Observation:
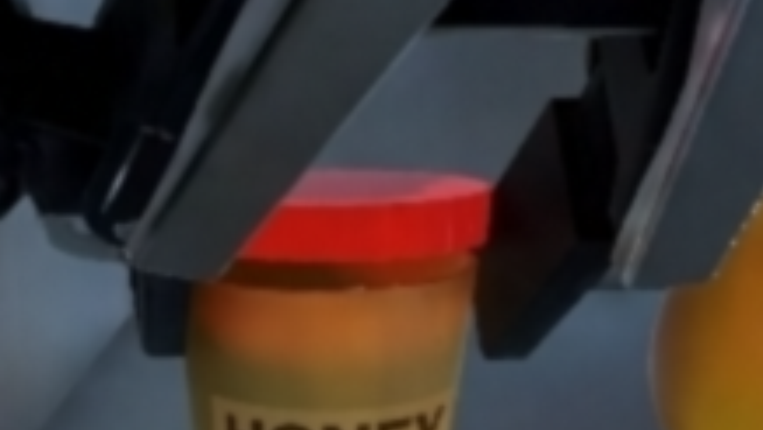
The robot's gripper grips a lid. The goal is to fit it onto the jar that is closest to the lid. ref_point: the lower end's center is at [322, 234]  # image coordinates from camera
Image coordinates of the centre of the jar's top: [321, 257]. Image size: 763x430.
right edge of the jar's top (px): [478, 256]
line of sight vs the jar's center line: 78.4 deg
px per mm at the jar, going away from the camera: 1.3
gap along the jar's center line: 2.1 mm
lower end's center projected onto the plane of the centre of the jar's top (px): [322, 248]
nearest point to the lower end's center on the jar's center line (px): [322, 244]

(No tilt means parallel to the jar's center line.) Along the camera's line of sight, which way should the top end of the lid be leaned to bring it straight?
Toward the camera

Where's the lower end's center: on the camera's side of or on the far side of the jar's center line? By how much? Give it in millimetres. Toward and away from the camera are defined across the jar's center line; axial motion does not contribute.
Hard to tell from this view: probably between 5.0 mm to the far side and 17.0 mm to the far side. I'd look again from closer, or from another side.
